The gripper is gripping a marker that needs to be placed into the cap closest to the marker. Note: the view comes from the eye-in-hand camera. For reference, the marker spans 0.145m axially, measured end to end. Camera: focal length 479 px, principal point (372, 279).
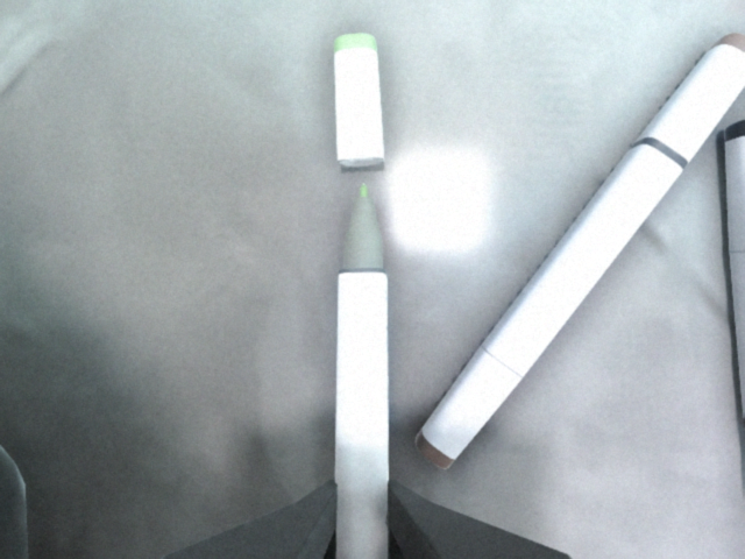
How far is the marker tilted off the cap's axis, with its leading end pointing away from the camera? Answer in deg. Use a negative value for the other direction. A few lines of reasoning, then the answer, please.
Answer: If it were straight, the marker would be seen about 82° from end-on
It's seen about 66° from end-on
Its rear end leans 82 - 66 = 16° toward the camera, so its leading end points away from the camera
Answer: +16
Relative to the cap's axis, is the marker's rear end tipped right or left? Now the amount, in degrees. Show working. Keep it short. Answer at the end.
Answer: Leading end at (363, 182)
50 mm back along its center line: (363, 341)
If it were straight, that would be at (371, 339)
The difference has a component of 8.3 px left
At about 3.24 px/mm, that's 8.3 / 3.24 = 2.6 mm
Its rear end leans asin(2.6 / 50) = 3° that way, so its leading end points right
Answer: Left, 3°
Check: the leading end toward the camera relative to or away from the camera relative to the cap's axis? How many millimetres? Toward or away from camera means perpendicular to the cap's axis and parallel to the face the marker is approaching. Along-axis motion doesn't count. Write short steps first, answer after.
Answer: Leading end at (363, 182), cap at (361, 162)
Gap along the axis ≈ 6.2 mm
Pushed straight in, it lands at (362, 163)
Its miss has a component of 0.3 px away from the camera
Scale that way ≈ 0.61 px/mm
Offset = 0.3 / 0.61 = 0.5 mm
Answer: Away, 0.5 mm
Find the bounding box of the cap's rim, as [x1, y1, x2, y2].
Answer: [341, 158, 381, 166]
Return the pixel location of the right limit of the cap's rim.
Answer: (381, 162)
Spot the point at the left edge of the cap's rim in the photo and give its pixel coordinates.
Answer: (341, 163)
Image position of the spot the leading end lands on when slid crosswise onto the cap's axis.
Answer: (362, 182)
